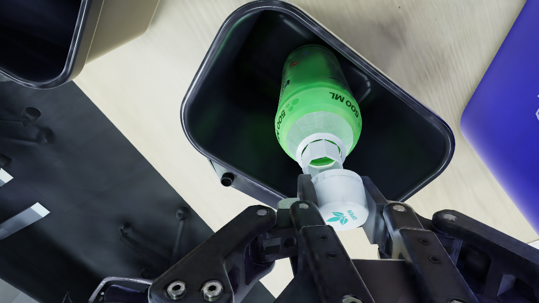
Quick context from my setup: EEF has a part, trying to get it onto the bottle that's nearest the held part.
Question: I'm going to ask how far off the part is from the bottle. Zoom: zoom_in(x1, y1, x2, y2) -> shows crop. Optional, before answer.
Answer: zoom_in(270, 120, 390, 240)
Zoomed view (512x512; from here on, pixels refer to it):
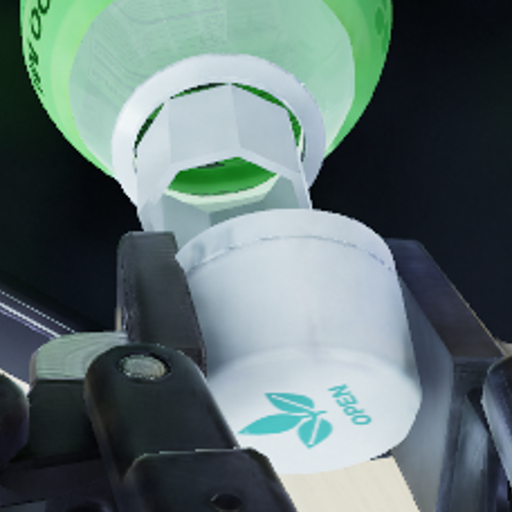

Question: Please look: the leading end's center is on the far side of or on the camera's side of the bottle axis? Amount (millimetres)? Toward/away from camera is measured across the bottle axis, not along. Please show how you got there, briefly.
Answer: Leading end at (276, 278), bottle at (226, 221)
Gap along the axis ≈ 10.3 mm
Pushed straight on, it lands at (268, 231)
Its miss has a component of 15.2 px away from the camera
Scale that way ≈ 5.83 px/mm
Offset = 15.2 / 5.83 = 2.6 mm
Answer: far side, 2.6 mm

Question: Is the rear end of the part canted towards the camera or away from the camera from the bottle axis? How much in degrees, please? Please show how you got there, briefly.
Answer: Leading end at (276, 278)
20 mm back along its center line: (296, 413)
If it were straight, that would be at (295, 385)
The difference has a component of 32.6 px away from the camera
At about 6.18 px/mm, that's 32.6 / 6.18 = 5.3 mm
Its rear end leans asin(5.3 / 20) = 15° that way, so its leading end points towards the camera
Answer: away, 15°
